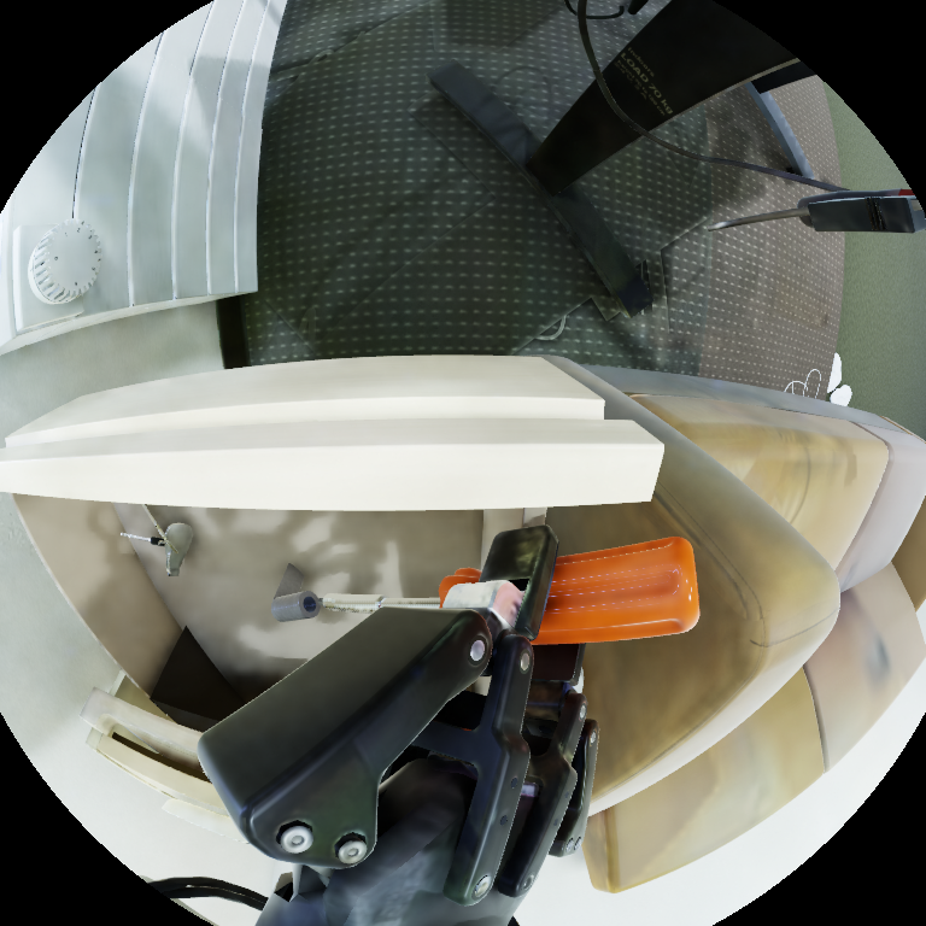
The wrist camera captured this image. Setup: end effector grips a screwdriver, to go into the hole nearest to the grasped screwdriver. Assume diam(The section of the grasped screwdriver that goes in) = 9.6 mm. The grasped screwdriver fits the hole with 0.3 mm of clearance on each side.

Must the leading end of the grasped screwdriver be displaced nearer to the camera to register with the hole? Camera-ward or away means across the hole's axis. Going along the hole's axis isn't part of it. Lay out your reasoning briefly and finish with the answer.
Leading end at (318, 600), hole at (309, 604)
Gap along the axis ≈ 13.9 mm
Pushed straight in, it lands at (304, 603)
Its miss has a component of 5.0 px nearer to the camera
Scale that way ≈ 1.24 px/mm
Offset = 5.0 / 1.24 = 4.0 mm
=> No

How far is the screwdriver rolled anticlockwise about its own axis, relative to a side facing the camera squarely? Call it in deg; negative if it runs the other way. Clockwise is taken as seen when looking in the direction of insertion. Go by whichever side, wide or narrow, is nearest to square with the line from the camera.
10

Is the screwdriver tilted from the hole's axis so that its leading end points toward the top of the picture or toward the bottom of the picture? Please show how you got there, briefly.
Leading end at (318, 600)
50 mm back along its center line: (371, 604)
If it were straight, that would be at (379, 587)
The difference has a component of 14.5 px toward the bottom of the picture
At about 2.01 px/mm, that's 14.5 / 2.01 = 7.2 mm
Its rear end leans asin(7.2 / 50) = 8° that way, so its leading end points toward the top of the picture
=> Up

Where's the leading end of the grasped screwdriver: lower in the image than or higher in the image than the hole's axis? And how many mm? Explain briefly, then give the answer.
Leading end at (318, 600), hole at (309, 604)
Gap along the axis ≈ 13.9 mm
Pushed straight in, it lands at (304, 603)
Its miss has a component of 1.6 px toward the top of the picture
Scale that way ≈ 1.62 px/mm
Offset = 1.6 / 1.62 = 1.0 mm
=> Higher, 1.0 mm

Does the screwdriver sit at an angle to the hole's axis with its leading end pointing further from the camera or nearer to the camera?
Further

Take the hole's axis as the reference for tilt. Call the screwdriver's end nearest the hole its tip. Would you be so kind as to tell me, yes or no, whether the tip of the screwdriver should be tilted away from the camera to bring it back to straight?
No
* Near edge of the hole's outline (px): (303, 605)
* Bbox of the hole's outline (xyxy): [303, 596, 316, 612]
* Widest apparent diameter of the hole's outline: 16 px
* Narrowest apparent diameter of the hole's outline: 12 px
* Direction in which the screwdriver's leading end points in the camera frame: [-0.80, 0.24, 0.55]
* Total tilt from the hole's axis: 13 degrees
